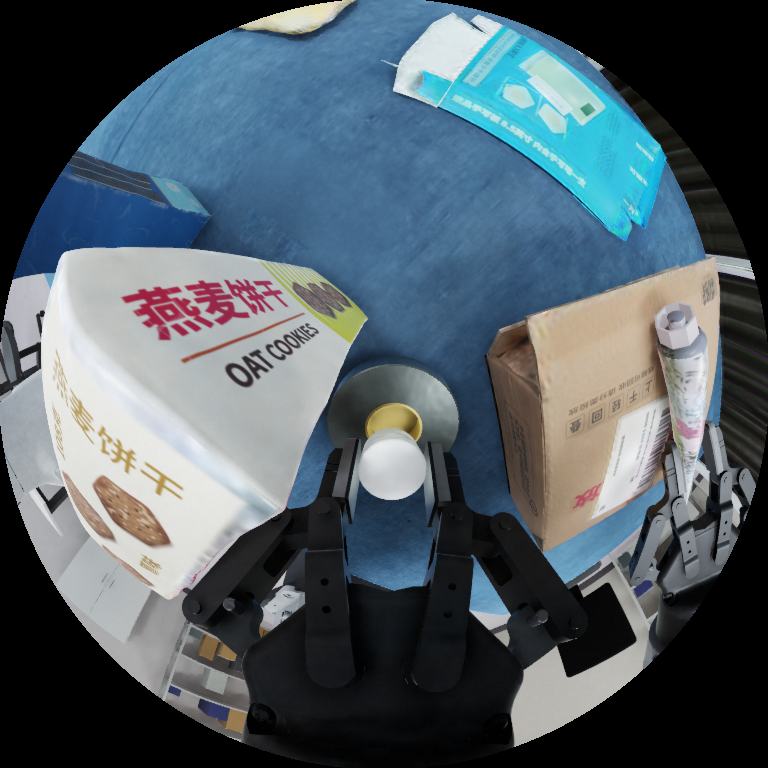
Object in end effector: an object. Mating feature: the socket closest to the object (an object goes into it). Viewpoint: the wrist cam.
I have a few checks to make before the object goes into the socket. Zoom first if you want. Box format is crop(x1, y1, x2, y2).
crop(340, 350, 490, 500)
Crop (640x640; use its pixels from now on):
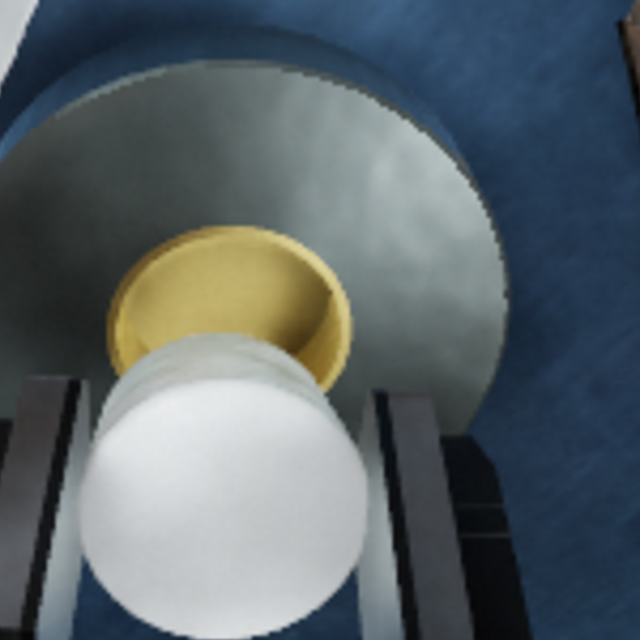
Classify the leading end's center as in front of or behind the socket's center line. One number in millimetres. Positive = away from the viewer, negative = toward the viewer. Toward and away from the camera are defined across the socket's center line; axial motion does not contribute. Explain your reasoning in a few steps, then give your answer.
Leading end at (215,442), socket at (229,336)
Gap along the axis ≈ 27.1 mm
Pushed straight in, it lands at (212,335)
Its miss has a component of 0.8 px toward the viewer
Scale that way ≈ 5.58 px/mm
Offset = 0.8 / 5.58 = 0.1 mm
Answer: -0.1
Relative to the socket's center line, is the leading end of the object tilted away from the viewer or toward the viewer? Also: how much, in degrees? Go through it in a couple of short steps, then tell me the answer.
Leading end at (215,442)
20 mm back along its center line: (223,507)
If it were straight, that would be at (218,543)
The difference has a component of 32.1 px toward the viewer
At about 6.39 px/mm, that's 32.1 / 6.39 = 5.0 mm
Its rear end leans asin(5.0 / 20) = 14° that way, so its leading end points away from the viewer
Answer: away, 14°
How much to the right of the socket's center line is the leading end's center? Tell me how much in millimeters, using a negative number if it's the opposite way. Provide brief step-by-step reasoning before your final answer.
Leading end at (215,442), socket at (229,336)
Gap along the axis ≈ 27.1 mm
Pushed straight in, it lands at (212,335)
Its miss has a component of 16.4 px to the left
Scale that way ≈ 6.58 px/mm
Offset = 16.4 / 6.58 = 2.5 mm
Answer: -2.5
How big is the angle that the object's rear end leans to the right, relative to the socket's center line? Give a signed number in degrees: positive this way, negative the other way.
2
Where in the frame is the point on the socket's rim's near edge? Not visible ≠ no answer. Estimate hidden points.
(225,235)
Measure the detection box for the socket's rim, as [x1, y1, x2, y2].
[117, 236, 341, 426]
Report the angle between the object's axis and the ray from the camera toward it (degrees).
22°
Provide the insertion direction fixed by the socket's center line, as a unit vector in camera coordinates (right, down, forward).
[0.01, -0.37, 0.93]
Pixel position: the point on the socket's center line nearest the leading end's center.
(234,442)
